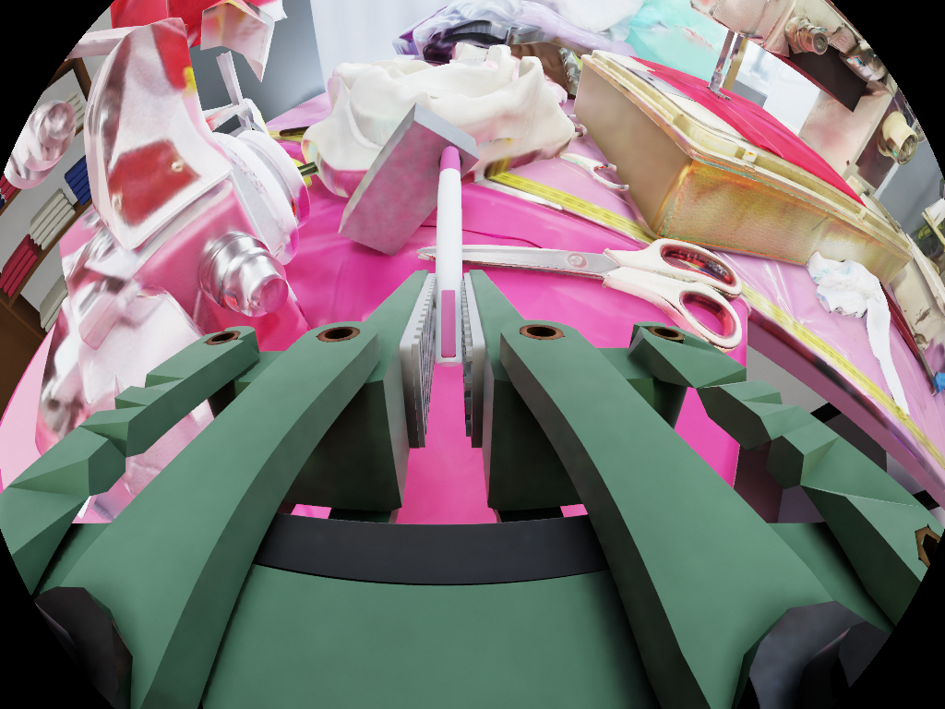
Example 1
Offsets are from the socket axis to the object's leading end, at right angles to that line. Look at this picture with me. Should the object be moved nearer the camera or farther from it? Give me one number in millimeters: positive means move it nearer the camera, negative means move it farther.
-7.1 mm
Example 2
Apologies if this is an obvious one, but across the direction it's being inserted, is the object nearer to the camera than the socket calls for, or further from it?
nearer
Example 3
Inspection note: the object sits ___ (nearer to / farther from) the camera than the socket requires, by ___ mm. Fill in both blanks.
Nearer to, 7.1 mm
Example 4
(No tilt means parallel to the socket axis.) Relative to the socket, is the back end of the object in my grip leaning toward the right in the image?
No
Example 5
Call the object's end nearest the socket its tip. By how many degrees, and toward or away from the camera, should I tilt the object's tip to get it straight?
14 degrees, away from the camera.
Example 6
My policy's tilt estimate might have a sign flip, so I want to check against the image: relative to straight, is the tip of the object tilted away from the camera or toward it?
The tip is tilted toward the camera.
